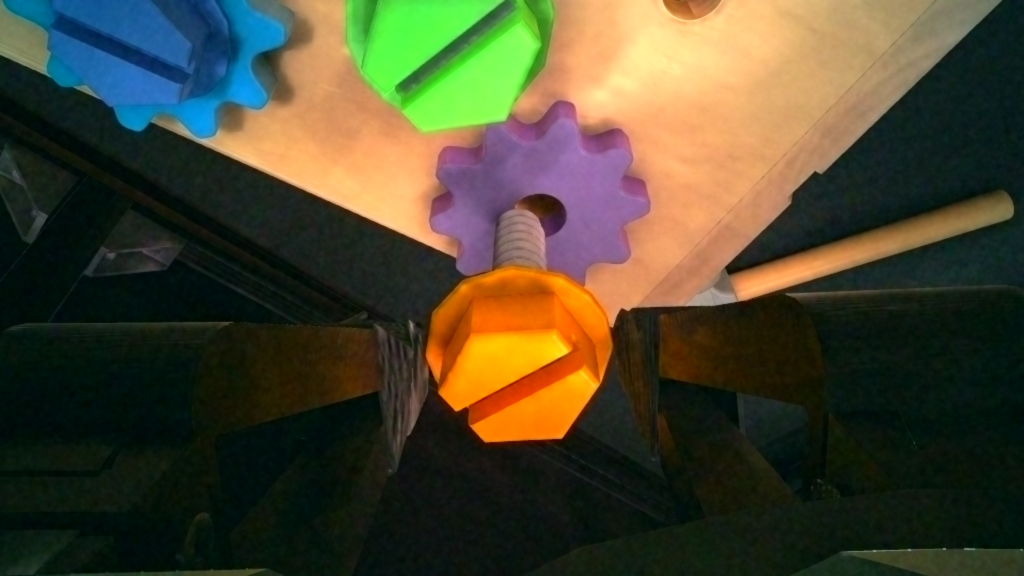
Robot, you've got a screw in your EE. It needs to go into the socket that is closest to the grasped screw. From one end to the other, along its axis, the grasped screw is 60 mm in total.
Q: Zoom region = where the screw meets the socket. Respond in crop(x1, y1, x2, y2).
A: crop(390, 170, 630, 410)
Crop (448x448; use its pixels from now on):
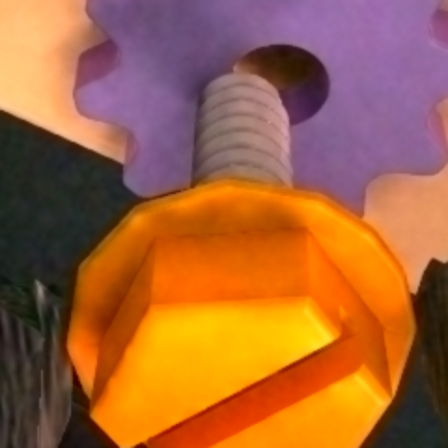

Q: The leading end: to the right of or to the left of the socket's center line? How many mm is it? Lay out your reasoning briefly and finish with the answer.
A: Leading end at (239, 108), socket at (278, 87)
Gap along the axis ≈ 4.3 mm
Pushed straight in, it lands at (239, 88)
Its miss has a component of 39.2 px left
Scale that way ≈ 7.64 px/mm
Offset = 39.2 / 7.64 = 5.1 mm
Final answer: left, 5.1 mm

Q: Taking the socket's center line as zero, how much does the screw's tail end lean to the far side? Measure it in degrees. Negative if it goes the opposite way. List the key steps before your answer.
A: If it were straight, the screw would be seen about 37° from end-on
It's seen about 27° from end-on
Its tail end leans 37 - 27 = 10° to the near side, so its leading end points to the far side
Final answer: -10

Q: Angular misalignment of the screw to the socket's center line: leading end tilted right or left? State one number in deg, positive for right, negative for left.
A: +1
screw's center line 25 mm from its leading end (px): (238, 208)
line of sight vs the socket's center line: 36°
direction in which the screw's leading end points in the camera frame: [0.01, -0.52, 0.85]
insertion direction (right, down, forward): [0.00, -0.67, 0.75]
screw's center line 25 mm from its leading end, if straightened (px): (241, 239)
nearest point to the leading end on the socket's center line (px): (279, 107)
